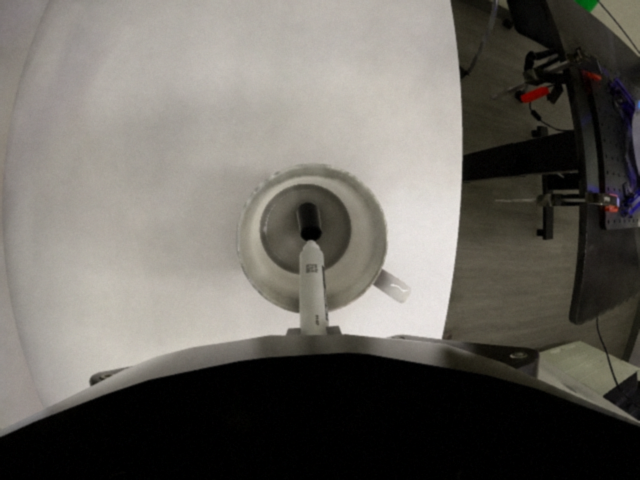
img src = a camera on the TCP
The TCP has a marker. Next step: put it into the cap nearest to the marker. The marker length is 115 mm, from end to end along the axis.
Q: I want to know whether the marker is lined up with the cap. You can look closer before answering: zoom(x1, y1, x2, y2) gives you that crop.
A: zoom(260, 210, 360, 310)
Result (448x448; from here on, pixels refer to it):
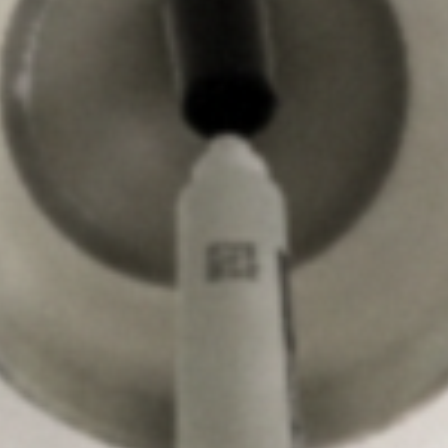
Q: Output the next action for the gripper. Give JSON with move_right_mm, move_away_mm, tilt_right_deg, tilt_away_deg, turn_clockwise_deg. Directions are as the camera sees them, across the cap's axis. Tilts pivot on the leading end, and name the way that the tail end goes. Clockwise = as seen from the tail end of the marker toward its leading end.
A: {"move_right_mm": 0.0, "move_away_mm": 0.3, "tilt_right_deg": 3, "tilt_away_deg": -1, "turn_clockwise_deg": 0}
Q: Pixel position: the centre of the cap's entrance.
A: (228, 105)
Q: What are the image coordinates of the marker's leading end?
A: (231, 127)
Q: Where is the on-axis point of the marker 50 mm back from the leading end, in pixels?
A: (240, 353)
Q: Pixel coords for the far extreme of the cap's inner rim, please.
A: (232, 136)
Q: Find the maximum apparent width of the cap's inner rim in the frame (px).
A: 77 px
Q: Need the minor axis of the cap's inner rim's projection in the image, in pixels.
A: 60 px
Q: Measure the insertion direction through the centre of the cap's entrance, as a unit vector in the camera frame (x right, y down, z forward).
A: [-0.10, -0.62, 0.78]
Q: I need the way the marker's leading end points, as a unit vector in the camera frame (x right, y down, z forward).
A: [-0.05, -0.64, 0.77]
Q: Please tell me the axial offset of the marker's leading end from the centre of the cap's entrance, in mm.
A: 6.4 mm
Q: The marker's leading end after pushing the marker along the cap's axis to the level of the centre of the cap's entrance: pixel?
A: (228, 104)
